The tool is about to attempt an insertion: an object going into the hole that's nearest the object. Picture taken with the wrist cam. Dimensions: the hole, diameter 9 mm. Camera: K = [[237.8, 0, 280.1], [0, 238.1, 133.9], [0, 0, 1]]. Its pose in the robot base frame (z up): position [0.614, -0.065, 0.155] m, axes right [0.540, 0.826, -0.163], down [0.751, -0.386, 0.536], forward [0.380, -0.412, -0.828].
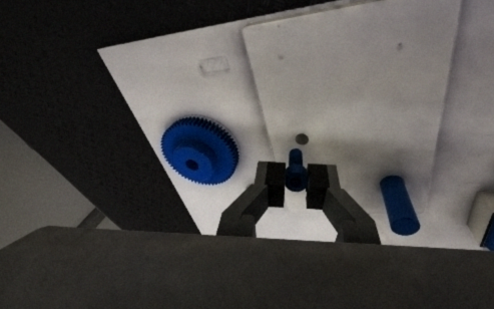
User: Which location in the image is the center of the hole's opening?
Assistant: [301, 139]
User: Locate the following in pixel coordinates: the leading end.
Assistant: [295, 154]
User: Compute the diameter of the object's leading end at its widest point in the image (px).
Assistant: 13 px
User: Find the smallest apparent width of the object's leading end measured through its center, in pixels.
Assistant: 11 px
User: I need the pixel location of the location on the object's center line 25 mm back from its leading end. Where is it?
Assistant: [296, 178]
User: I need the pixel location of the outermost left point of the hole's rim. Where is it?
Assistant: [295, 138]
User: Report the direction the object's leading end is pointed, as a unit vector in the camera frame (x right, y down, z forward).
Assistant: [0.04, -0.45, 0.89]
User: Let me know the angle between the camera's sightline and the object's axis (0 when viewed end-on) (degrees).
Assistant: 32°
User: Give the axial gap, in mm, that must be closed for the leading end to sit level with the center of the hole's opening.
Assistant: 16.4 mm
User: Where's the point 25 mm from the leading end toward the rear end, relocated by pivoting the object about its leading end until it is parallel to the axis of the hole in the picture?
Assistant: [290, 182]
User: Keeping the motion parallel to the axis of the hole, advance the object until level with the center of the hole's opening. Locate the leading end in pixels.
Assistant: [298, 139]
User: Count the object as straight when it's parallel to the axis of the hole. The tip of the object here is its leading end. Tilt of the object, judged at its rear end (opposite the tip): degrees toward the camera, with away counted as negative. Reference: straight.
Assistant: 7°
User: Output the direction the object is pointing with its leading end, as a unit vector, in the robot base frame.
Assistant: [0.02, -0.16, -0.99]
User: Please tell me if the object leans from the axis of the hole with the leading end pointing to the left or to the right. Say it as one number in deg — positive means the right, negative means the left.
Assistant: -6
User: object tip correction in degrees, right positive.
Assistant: 6
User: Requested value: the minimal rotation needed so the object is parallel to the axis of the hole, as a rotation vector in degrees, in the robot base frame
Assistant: [9, 1, 0]
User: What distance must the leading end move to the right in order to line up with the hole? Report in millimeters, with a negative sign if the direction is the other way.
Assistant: 2.4
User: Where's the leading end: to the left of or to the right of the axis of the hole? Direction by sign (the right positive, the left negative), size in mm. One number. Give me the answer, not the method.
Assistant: -2.4
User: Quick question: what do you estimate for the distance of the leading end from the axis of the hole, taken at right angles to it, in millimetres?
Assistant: 2.4 mm
